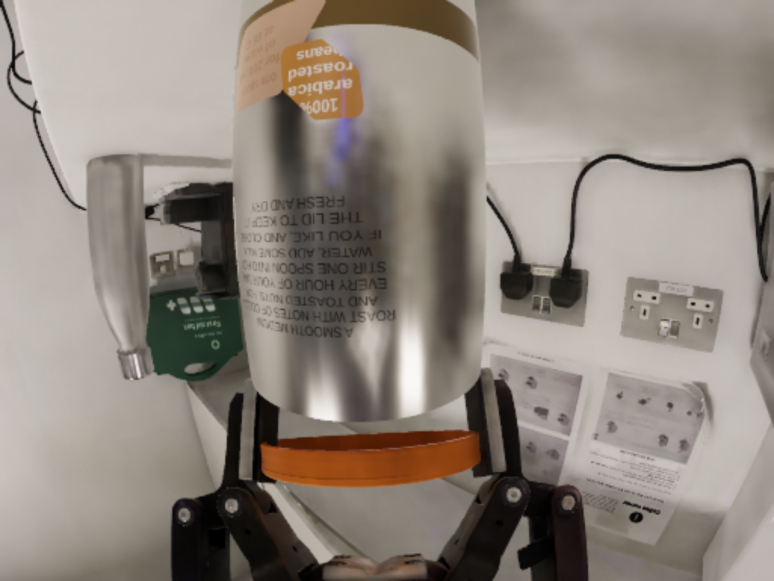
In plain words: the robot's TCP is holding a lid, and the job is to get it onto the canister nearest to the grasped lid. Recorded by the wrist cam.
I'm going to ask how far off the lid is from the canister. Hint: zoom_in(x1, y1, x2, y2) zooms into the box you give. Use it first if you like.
zoom_in(150, 171, 560, 581)
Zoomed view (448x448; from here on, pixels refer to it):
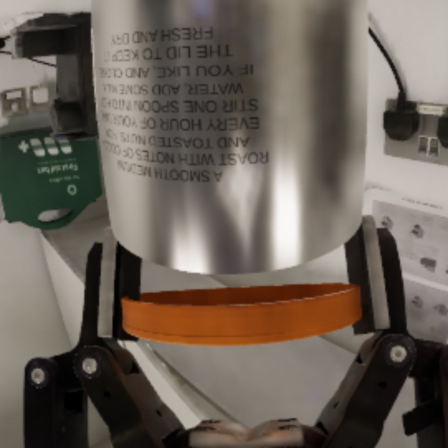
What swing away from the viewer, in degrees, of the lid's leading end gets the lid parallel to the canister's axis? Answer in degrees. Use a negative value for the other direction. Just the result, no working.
-31
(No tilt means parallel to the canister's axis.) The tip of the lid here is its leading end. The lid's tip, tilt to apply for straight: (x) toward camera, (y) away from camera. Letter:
x
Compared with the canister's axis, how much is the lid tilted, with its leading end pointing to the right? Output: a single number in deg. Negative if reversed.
0
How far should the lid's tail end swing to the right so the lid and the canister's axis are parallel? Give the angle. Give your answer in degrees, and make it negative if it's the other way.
0
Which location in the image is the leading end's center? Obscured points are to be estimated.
x=240, y=293
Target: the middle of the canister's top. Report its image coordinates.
x=236, y=207
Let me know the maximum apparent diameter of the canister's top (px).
251 px
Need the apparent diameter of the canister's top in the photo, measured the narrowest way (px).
104 px
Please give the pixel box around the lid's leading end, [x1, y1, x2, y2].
[121, 282, 359, 306]
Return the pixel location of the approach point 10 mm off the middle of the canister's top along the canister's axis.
x=237, y=237
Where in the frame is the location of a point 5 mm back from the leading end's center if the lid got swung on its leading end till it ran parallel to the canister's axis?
x=241, y=305
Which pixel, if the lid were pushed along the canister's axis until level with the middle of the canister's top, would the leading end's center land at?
x=236, y=206
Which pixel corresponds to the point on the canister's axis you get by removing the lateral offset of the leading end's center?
x=240, y=294
